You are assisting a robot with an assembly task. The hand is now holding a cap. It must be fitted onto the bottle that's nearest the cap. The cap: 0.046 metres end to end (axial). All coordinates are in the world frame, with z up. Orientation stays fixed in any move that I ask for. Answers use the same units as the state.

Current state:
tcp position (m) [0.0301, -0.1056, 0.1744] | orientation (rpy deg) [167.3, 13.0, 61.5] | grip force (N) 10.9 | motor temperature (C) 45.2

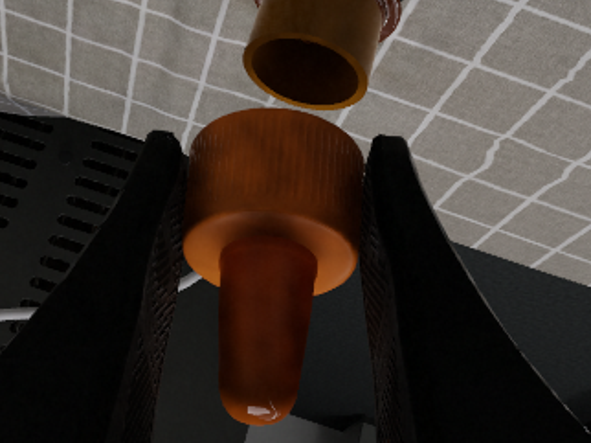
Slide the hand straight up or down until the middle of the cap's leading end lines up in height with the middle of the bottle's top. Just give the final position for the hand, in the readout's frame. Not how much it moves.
[0.0301, -0.1056, 0.1543]
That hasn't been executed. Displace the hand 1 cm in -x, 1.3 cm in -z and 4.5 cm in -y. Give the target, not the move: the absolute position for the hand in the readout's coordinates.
[0.0201, -0.1506, 0.1614]
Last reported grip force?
10.9 N
